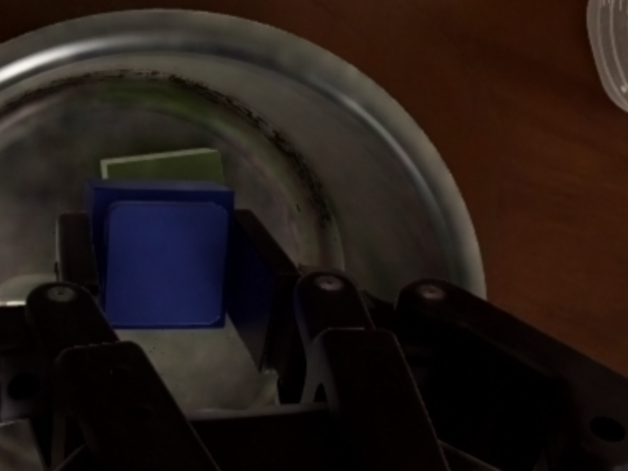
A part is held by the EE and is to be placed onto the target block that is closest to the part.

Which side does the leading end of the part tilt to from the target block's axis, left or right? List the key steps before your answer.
Leading end at (146, 244)
20 mm back along its center line: (163, 261)
If it were straight, that would be at (159, 261)
The difference has a component of 3.6 px right
At about 4.53 px/mm, that's 3.6 / 4.53 = 0.8 mm
Its rear end leans asin(0.8 / 20) = 2° that way, so its leading end points left
So: Left
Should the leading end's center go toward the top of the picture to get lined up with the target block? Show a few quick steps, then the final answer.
Leading end at (146, 244), target block at (169, 215)
Gap along the axis ≈ 19.4 mm
Pushed straight on, it lands at (136, 230)
Its miss has a component of 14.4 px toward the bottom of the picture
Scale that way ≈ 3.66 px/mm
Offset = 14.4 / 3.66 = 3.9 mm
So: Yes
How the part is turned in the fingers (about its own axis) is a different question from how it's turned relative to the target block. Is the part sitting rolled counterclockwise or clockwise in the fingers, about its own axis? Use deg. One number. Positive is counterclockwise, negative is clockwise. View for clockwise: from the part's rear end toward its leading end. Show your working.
Across its leading end, its midline runs from (142, 306) to (149, 179)
Square in the fingers, that would run from (144, 306) to (148, 179)
So it's rolled about 1° clockwise
So: -1
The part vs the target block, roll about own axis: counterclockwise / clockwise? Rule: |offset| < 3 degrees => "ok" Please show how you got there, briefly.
Across its leading end, its midline runs from (142, 306) to (149, 179)
Matched to the target block, that would run from (151, 305) to (140, 179)
So it's rolled about 8° clockwise
So: Clockwise
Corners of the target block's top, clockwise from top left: (105, 163), (221, 150), (230, 265), (117, 280)
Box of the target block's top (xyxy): [105, 150, 230, 280]
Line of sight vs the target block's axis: 13 degrees
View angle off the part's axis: 16 degrees
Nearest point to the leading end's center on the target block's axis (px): (183, 227)
